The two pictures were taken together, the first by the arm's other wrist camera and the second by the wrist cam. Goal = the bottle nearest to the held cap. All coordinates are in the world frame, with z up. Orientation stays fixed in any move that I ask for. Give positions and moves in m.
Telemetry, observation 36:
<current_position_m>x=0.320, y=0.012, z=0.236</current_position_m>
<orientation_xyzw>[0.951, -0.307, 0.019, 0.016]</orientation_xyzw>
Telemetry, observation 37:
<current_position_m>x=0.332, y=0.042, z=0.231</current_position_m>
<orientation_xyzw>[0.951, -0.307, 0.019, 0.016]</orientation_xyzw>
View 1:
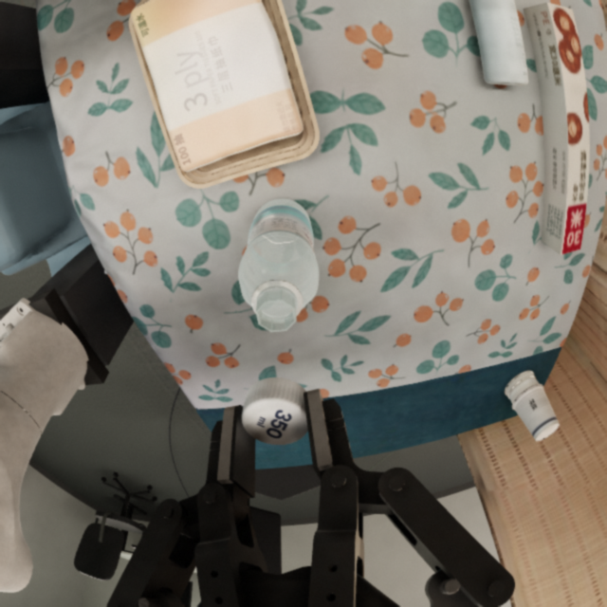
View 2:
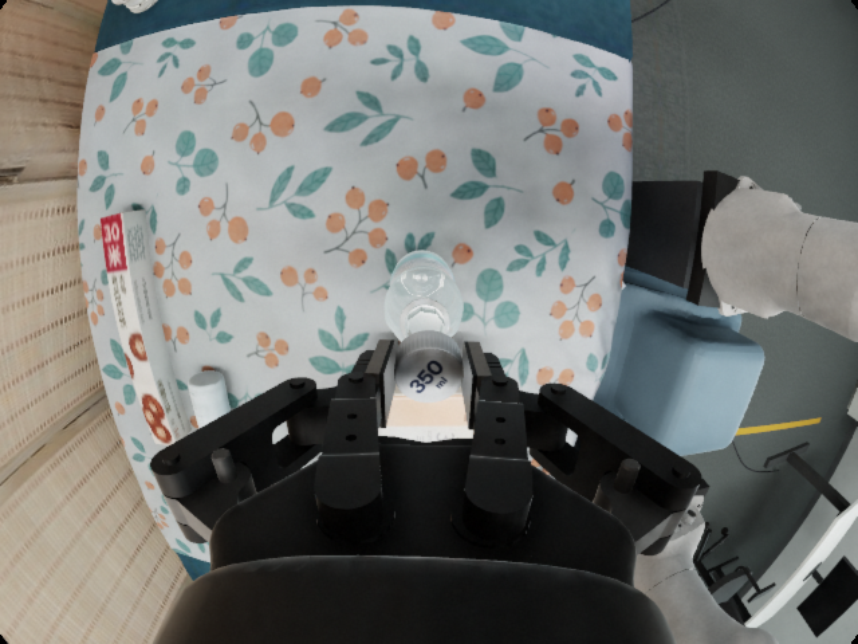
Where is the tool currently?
x=0.332, y=0.042, z=0.231

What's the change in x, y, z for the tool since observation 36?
x=0.012, y=0.030, z=-0.005
